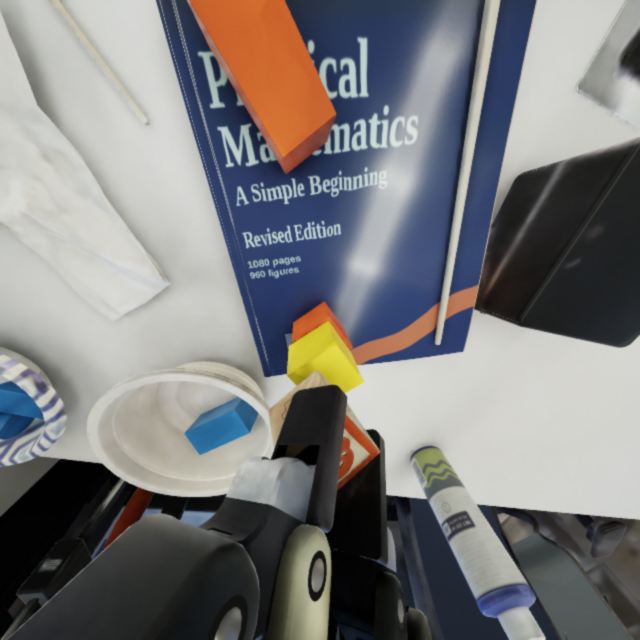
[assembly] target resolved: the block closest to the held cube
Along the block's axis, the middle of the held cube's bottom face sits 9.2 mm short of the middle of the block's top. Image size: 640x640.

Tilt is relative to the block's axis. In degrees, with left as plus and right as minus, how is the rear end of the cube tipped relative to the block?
-13.9°

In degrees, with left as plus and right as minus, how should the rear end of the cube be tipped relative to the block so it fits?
+13.9°

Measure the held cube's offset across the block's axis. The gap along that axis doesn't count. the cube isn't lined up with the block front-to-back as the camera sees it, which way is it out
back, away from the camera

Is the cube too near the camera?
No

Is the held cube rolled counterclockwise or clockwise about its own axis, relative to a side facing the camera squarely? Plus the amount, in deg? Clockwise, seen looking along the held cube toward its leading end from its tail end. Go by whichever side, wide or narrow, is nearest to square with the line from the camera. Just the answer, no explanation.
18.0° counterclockwise

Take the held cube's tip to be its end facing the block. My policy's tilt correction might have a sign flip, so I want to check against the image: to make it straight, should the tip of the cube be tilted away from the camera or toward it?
The tip should be tilted toward the camera.

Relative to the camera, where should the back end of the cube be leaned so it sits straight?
Away from the camera

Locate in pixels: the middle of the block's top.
x=326, y=379

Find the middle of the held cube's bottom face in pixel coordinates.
x=309, y=406

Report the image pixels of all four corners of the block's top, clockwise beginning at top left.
x=285, y=375, x=337, y=344, x=365, y=383, x=318, y=409

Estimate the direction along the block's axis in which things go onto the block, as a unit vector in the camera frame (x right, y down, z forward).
[-0.09, -0.39, 0.92]

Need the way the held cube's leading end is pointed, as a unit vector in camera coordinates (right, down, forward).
[-0.32, -0.29, 0.90]

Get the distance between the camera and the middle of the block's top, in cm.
11.1 cm

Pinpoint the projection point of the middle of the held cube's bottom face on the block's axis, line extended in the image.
x=329, y=391

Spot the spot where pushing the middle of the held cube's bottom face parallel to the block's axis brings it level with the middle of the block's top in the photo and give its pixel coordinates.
x=309, y=392
